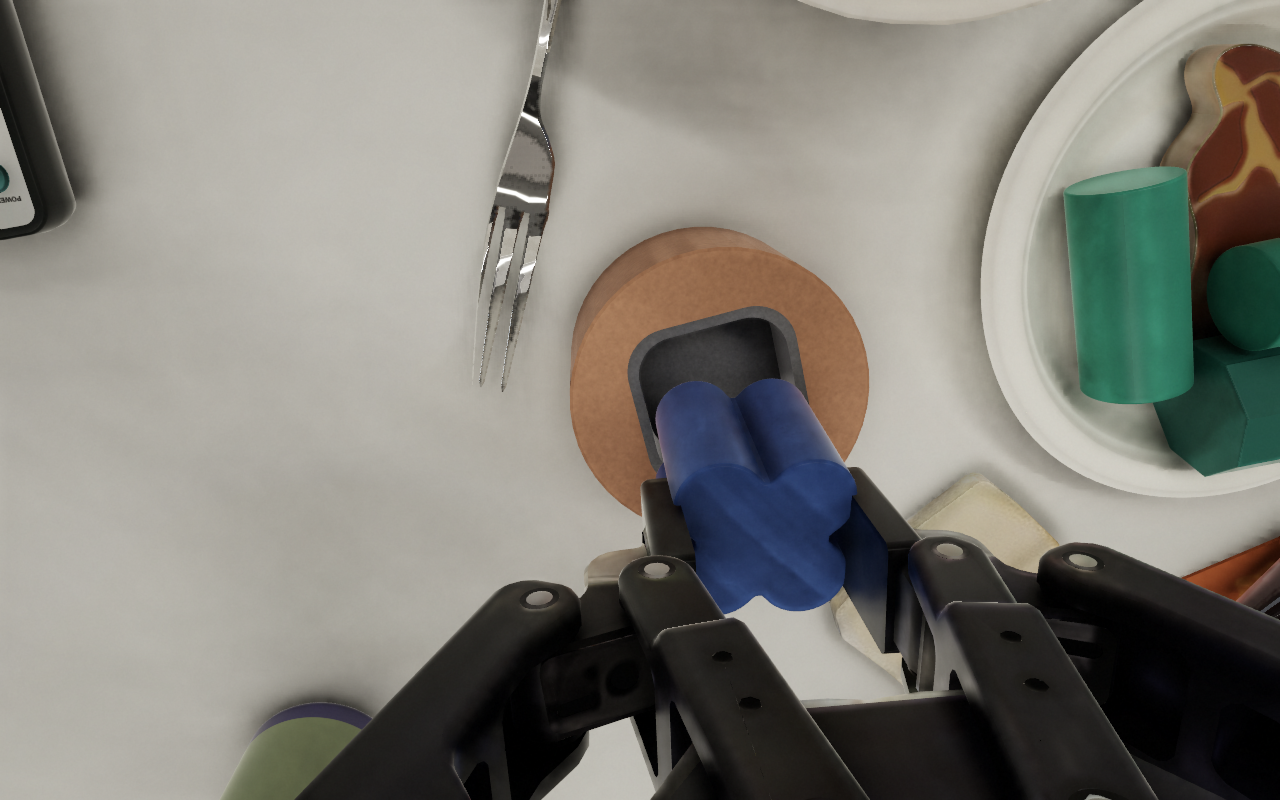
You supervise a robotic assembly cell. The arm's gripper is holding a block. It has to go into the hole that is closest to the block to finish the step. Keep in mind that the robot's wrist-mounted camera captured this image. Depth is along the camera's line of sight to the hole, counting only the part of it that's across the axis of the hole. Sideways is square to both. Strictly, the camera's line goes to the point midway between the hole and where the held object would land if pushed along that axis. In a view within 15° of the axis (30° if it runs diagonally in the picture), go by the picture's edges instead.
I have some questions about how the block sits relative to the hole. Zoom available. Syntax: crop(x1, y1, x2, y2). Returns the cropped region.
crop(590, 250, 930, 590)
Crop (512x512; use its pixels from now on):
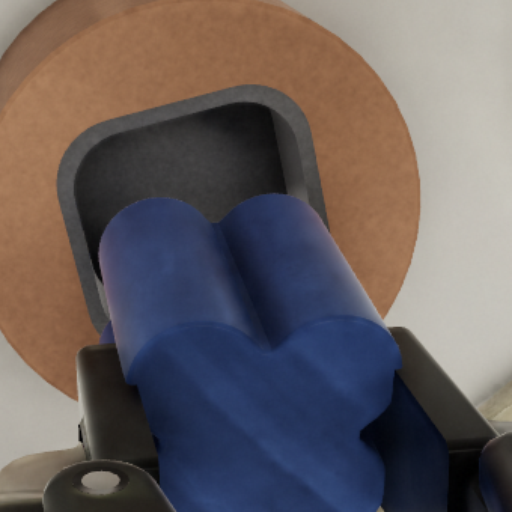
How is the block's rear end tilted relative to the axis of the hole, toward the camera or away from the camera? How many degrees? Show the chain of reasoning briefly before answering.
If it were straight, the block would be seen about 25° from end-on
It's seen about 31° from end-on
Its rear end leans 31 - 25 = 6° away from the camera, so its leading end points toward the camera
Final answer: 6° away
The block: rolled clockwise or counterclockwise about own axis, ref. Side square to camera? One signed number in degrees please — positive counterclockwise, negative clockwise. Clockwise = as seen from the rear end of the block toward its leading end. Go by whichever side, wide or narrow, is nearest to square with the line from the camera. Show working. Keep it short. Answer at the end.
Across its leading end, its midline runs from (97, 300) to (319, 292)
Square to the camera, that would run from (104, 334) to (316, 258)
So it's rolled about 20° clockwise
Final answer: -20
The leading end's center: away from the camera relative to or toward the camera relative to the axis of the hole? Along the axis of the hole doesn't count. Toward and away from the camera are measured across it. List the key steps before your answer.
Leading end at (209, 296), hole at (198, 225)
Gap along the axis ≈ 10.6 mm
Pushed straight in, it lands at (198, 273)
Its miss has a component of 42.9 px away from the camera
Scale that way ≈ 5.55 px/mm
Offset = 42.9 / 5.55 = 7.7 mm
Final answer: away
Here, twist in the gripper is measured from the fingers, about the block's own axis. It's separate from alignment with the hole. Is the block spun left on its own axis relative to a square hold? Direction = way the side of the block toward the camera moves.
no
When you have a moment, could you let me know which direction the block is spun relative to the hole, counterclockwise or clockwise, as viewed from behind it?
Clockwise
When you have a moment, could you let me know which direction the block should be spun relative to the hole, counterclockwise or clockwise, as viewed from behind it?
Counterclockwise
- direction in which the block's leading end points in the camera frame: [-0.08, -0.43, 0.90]
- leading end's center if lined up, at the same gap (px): (209, 247)
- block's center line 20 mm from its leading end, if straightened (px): (233, 349)
